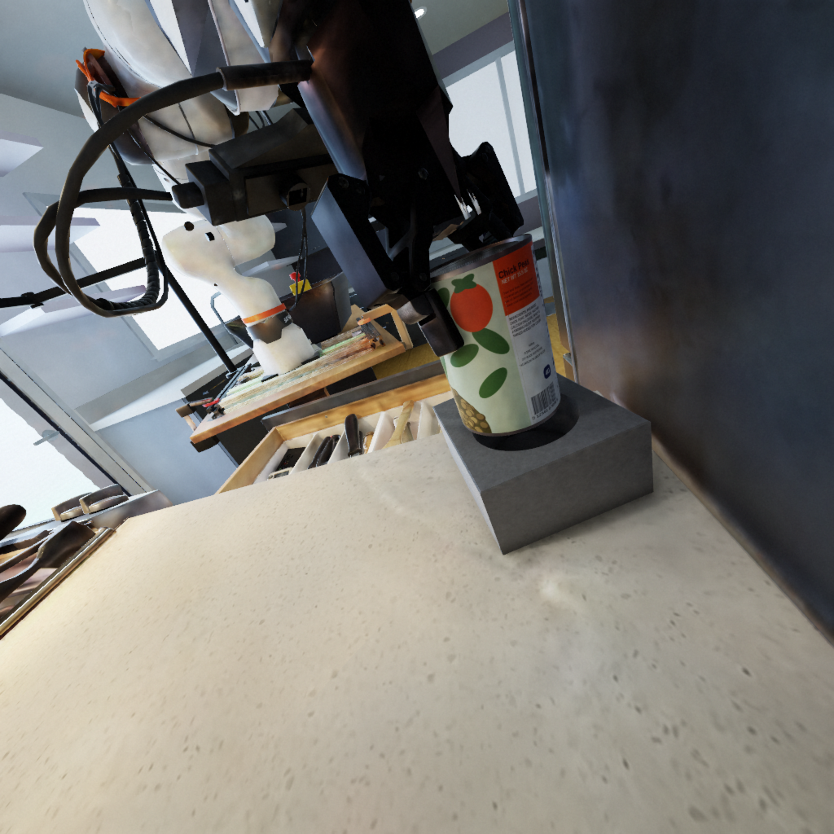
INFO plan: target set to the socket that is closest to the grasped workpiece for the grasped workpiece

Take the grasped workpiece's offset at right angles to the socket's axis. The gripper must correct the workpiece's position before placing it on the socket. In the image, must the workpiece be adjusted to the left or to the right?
To the right

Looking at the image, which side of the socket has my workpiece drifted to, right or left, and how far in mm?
Left, 7.4 mm

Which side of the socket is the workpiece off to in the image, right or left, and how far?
Left, 7.4 mm

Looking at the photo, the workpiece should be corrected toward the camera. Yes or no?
Yes

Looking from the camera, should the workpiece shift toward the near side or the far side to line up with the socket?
Near side
